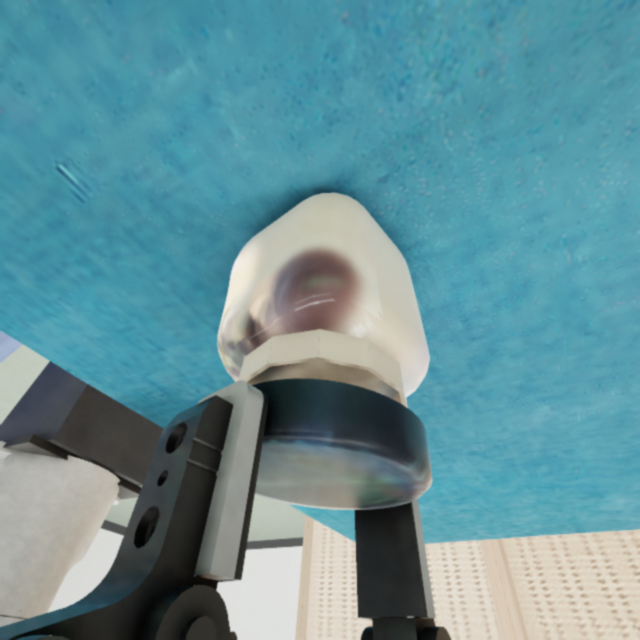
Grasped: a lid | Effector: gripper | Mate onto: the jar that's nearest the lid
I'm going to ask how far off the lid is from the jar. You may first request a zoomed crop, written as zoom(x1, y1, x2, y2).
zoom(90, 220, 480, 610)
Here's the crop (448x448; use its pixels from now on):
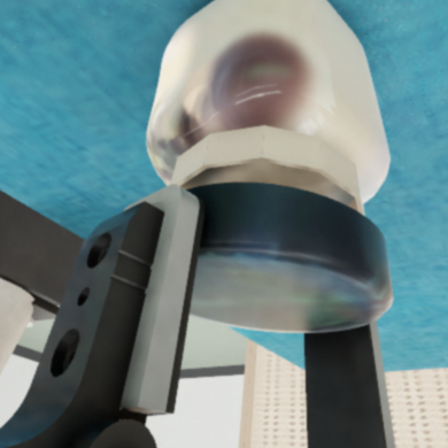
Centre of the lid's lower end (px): (261, 246)
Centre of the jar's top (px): (264, 221)
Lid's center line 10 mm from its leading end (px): (256, 283)
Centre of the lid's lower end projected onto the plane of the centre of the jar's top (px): (263, 211)

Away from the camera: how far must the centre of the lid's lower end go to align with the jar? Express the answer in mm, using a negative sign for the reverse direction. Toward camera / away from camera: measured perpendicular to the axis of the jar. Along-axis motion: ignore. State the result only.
5

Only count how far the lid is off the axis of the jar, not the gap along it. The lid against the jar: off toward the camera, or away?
toward the camera

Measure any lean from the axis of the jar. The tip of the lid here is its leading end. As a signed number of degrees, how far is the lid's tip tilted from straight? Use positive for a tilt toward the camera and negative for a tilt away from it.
+4°
